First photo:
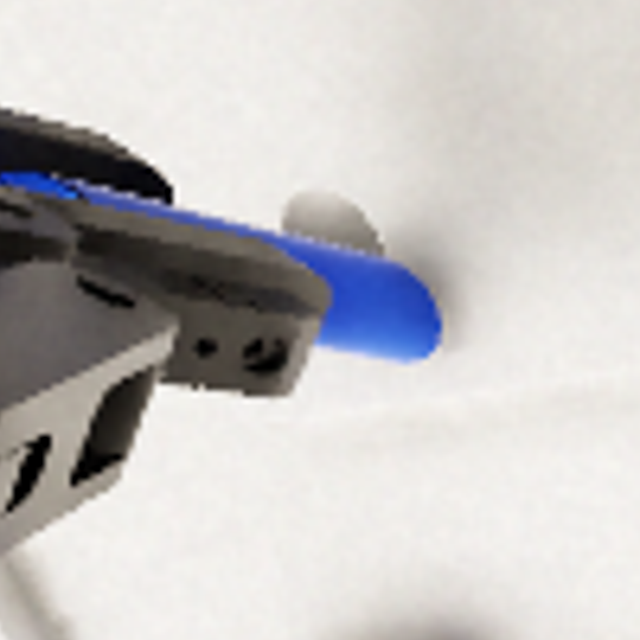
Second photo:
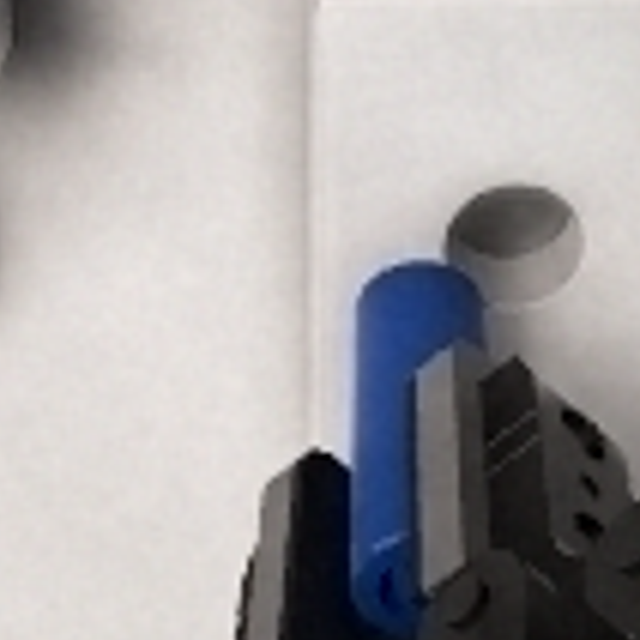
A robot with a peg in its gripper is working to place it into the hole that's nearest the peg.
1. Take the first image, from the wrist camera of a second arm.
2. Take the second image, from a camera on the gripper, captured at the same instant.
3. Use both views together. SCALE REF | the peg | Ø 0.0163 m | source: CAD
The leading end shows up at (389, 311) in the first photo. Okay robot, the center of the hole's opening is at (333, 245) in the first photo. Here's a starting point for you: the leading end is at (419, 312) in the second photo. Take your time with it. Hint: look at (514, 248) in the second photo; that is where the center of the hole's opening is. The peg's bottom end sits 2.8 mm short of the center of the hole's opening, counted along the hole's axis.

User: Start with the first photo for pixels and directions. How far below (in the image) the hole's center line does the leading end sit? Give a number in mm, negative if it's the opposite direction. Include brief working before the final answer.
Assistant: Leading end at (389, 311), hole at (333, 245)
Gap along the axis ≈ 2.8 mm
Pushed straight in, it lands at (407, 314)
Its miss has a component of 58.6 px toward the bottom of the picture
Scale that way ≈ 6.8 px/mm
Offset = 58.6 / 6.8 = 8.6 mm
=> 8.6
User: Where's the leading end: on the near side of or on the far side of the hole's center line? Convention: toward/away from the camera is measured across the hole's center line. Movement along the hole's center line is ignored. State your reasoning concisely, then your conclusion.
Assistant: The first photo: leading end at (389, 311), hole at (333, 245)
The second photo: leading end at (419, 312), hole at (514, 248)
Let g be the gap along the axis, d the offset away from the first photo's camera, and s the offset downward in the first photo
s ≈ 8.6 mm
In the first photo it looks -5.0 mm out along the axis: 0.74 g + 0.67 d - 0.01 s = -5.0
In the second photo it looks 6.4 mm out along the axis: 0.46 g - 0.8 d - 0.38 s = 6.4
Solving: g = 2.8 mm, d = -10.5 mm
=> near side
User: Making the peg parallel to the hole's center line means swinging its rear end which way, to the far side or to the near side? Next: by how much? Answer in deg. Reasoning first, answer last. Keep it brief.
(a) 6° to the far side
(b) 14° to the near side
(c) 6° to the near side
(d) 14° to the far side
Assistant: Leading end at (389, 311)
10 mm back along its center line: (328, 297)
If it were straight, that would be at (322, 299)
The difference has a component of 6.7 px to the near side
At about 6.28 px/mm, that's 6.7 / 6.28 = 1.1 mm
Its rear end leans asin(1.1 / 10) = 6° that way, so its leading end points to the far side
=> a
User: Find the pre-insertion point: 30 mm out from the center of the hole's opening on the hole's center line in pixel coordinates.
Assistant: (109, 202)
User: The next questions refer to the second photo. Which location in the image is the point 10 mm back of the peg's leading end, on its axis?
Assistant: (421, 362)
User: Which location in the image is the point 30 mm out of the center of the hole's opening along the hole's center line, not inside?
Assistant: (528, 375)
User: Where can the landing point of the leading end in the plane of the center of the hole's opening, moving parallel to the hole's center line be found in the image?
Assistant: (419, 302)
